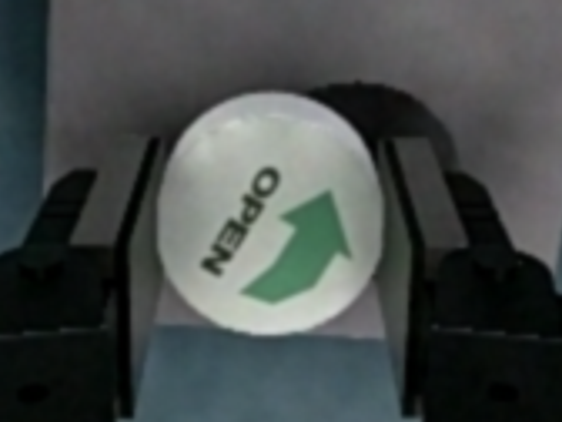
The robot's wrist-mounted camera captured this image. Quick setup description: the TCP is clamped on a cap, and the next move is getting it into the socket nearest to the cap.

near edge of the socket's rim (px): (347, 82)
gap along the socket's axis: 3.7 mm
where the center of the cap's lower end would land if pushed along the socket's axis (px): (270, 187)
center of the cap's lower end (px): (270, 198)

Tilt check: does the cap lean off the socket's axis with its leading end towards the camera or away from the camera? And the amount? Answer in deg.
away, 8°

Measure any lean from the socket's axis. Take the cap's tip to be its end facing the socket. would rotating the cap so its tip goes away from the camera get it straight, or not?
no
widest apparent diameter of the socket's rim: 218 px
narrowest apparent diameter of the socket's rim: 198 px
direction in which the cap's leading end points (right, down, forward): [-0.04, -0.18, 0.98]

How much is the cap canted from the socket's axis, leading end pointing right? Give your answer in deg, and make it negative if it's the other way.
-1
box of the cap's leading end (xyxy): [161, 92, 378, 300]
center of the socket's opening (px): (353, 184)

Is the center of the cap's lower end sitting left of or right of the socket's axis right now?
left

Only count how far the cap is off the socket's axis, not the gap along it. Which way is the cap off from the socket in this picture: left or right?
left
